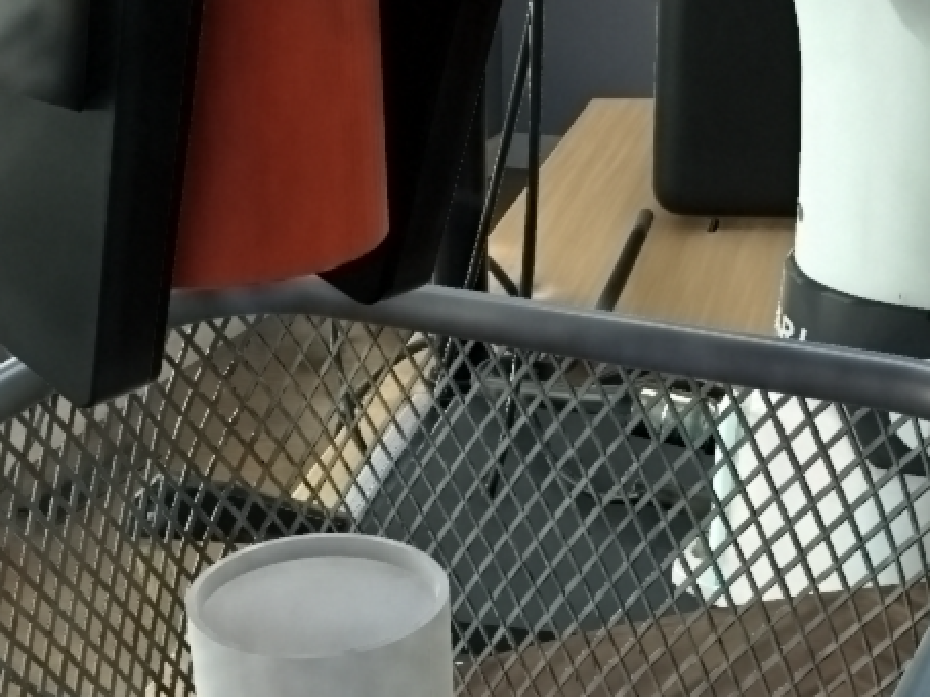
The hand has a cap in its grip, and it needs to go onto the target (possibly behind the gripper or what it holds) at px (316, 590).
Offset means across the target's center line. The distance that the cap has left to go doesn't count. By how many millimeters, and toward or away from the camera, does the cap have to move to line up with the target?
3.2 mm toward the camera.
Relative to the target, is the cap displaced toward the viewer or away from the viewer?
Away from the viewer
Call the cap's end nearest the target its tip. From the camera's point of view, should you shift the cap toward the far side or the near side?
The near side
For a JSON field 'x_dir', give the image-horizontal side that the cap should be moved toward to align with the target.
right
